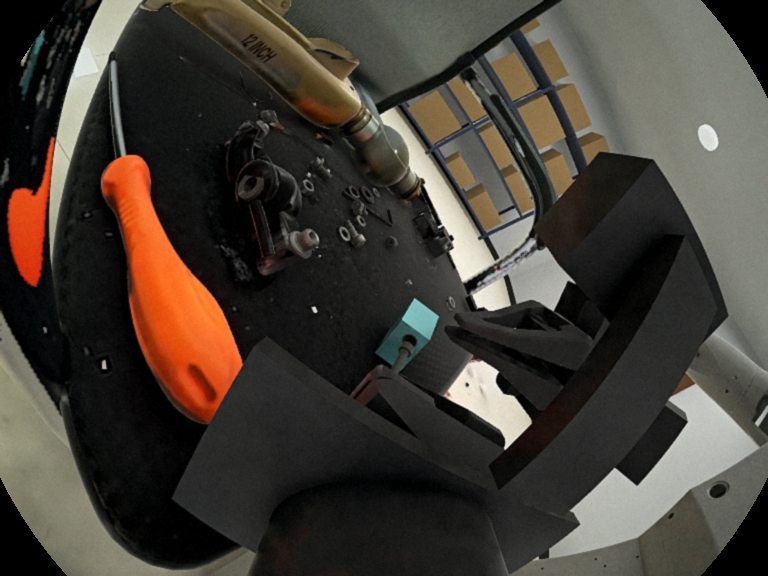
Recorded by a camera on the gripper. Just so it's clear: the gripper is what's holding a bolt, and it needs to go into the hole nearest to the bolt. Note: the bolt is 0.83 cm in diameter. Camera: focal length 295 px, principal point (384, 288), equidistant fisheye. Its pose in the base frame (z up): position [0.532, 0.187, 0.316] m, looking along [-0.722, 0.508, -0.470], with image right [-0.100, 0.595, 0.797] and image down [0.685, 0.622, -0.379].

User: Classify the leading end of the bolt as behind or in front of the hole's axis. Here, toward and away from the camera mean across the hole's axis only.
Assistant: In front
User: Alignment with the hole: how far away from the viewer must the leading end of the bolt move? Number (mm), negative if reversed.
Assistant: +2
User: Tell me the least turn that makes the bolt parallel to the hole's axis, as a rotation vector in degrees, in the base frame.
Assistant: [-4, -9, -6]
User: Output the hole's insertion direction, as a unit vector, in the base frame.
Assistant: [-0.91, 0.40, 0.00]
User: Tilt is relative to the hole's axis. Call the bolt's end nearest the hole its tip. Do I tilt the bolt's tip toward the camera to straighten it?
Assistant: No.
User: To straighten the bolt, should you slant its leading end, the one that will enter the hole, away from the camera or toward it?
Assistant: away
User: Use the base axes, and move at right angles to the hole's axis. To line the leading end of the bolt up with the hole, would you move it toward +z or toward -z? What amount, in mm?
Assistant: 2 mm -z
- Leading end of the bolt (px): (407, 346)
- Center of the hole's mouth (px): (409, 341)
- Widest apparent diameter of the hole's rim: 15 px
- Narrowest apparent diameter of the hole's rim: 12 px
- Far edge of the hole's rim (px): (406, 346)
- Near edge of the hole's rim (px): (412, 335)
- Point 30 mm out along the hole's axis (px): (394, 370)
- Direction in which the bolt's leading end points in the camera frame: [0.41, -0.53, 0.74]
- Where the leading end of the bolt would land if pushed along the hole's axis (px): (411, 339)
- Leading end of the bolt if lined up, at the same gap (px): (405, 348)
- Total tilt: 12.1°
